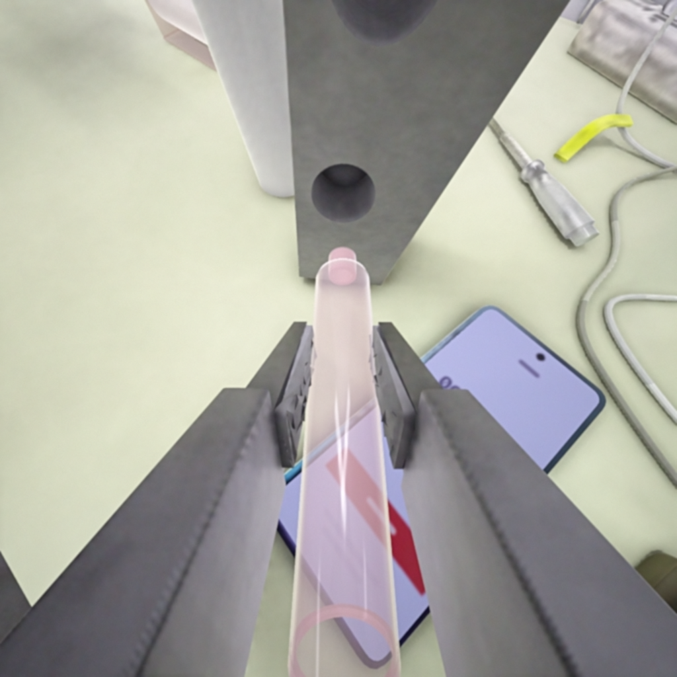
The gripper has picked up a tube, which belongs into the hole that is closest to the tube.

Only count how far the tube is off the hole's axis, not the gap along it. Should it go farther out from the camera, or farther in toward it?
Farther in toward the camera, 12 mm.

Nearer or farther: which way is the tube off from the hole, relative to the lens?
Farther

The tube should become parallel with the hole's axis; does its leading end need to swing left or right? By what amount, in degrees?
2 deg right

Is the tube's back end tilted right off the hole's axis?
yes

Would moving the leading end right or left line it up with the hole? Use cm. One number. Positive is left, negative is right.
0.1

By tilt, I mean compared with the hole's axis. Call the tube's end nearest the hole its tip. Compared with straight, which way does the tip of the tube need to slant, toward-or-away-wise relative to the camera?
Toward the camera
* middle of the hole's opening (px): x=343, y=197
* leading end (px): x=342, y=257
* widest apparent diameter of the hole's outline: 64 px
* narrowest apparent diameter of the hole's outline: 59 px
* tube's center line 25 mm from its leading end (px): x=342, y=310
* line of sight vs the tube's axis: 45 deg
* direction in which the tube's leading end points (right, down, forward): [0.00, -0.91, 0.41]
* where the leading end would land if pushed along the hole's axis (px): x=343, y=222
